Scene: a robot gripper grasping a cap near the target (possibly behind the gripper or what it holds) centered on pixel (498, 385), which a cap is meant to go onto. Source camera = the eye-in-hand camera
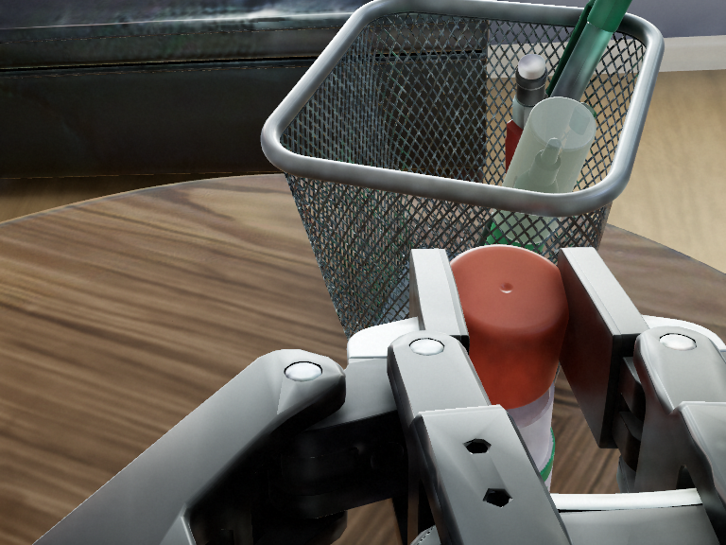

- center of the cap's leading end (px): (492, 358)
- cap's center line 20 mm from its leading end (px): (505, 293)
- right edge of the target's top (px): (555, 388)
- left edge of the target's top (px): (442, 382)
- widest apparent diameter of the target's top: 112 px
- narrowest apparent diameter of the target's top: 87 px
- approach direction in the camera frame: [0.08, 0.72, 0.69]
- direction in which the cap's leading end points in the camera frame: [-0.01, 0.70, 0.71]
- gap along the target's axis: 5.2 mm
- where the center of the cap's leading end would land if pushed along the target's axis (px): (492, 374)

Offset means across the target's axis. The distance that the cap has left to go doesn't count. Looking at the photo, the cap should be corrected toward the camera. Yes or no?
Yes
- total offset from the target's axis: 3.2 mm
